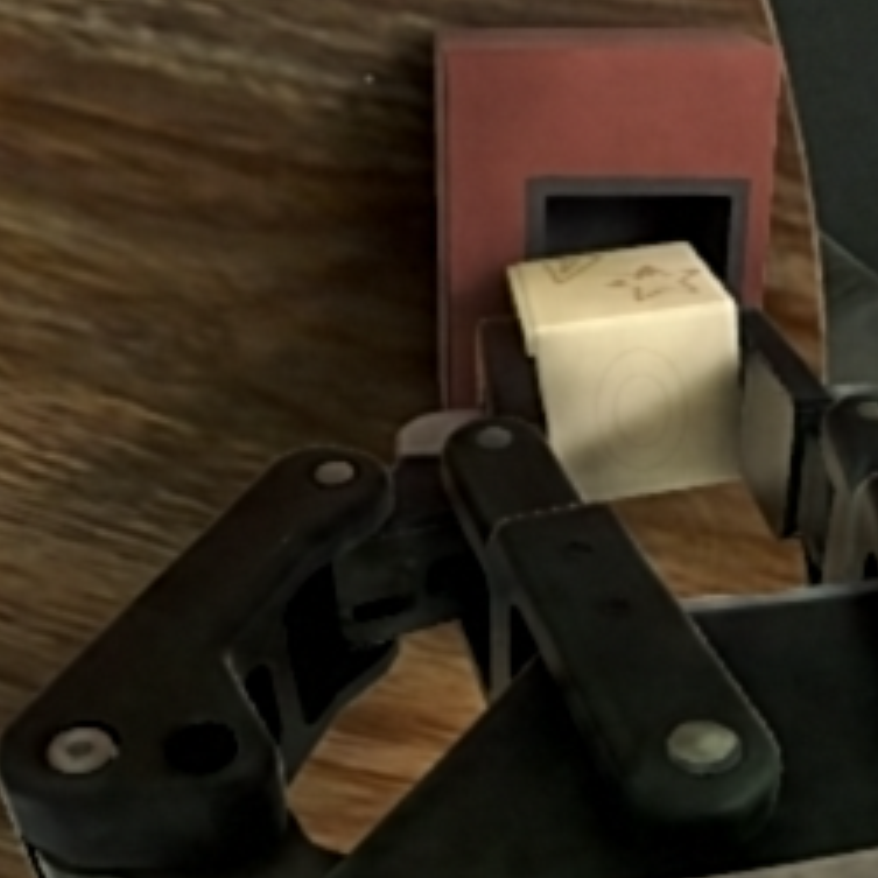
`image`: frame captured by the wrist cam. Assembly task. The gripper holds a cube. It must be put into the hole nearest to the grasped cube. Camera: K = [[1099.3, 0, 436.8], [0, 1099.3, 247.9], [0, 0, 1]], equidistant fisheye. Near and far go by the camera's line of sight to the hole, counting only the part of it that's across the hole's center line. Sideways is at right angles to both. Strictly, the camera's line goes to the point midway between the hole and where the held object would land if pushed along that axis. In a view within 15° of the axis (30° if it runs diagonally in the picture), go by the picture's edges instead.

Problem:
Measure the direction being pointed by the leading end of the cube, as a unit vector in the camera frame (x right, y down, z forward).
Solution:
[-0.03, -0.33, 0.94]
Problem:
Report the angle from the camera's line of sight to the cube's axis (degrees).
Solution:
26
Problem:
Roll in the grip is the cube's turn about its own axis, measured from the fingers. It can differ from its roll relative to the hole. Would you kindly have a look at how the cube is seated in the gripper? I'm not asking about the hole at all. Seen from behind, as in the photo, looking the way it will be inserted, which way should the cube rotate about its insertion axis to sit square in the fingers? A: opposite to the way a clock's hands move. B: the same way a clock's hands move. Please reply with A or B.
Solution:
B
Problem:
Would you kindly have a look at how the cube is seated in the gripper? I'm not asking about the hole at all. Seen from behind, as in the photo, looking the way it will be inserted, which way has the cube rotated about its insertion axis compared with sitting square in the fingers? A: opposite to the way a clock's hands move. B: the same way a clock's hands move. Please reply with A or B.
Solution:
A
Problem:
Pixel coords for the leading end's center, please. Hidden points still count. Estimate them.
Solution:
(607, 332)
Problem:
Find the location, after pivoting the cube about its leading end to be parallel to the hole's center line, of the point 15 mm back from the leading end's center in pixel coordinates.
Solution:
(626, 370)
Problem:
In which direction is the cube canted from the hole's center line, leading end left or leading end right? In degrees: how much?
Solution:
2 degrees right
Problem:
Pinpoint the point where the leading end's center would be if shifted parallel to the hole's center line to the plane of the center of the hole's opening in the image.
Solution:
(605, 328)
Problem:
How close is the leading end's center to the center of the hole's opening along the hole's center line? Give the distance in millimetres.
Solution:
1.9 mm
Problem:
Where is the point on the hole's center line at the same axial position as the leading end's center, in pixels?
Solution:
(639, 288)
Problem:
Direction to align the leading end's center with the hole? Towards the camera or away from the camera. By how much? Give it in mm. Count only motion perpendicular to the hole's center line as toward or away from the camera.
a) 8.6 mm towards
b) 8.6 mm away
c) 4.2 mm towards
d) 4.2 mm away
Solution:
c
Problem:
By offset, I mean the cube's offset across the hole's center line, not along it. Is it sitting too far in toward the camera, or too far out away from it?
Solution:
Too far out away from it
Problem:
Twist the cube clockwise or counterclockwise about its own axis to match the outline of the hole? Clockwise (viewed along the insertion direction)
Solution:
clockwise
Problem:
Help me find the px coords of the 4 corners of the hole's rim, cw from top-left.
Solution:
(545, 195), (732, 191), (718, 365), (541, 374)
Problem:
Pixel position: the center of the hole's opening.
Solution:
(636, 284)
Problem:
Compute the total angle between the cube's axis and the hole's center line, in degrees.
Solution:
2
